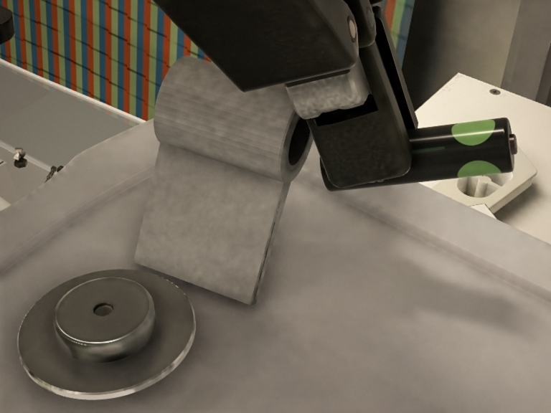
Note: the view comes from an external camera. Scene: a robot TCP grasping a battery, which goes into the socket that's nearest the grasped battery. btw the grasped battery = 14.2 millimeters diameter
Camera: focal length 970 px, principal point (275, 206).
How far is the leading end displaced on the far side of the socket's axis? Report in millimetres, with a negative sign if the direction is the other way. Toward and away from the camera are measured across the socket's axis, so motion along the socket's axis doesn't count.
5

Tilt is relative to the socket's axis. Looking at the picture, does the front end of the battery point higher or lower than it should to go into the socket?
lower

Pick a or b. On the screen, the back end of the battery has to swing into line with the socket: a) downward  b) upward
a

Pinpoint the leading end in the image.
(325, 166)

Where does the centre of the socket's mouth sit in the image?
(300, 138)

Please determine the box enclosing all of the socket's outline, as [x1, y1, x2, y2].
[288, 111, 311, 165]

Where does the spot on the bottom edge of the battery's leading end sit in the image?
(328, 192)

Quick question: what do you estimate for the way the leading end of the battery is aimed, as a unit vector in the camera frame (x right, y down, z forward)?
[-0.94, 0.10, 0.32]

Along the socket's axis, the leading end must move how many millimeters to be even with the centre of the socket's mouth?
8 mm

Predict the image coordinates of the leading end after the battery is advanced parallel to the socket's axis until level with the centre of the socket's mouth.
(299, 158)
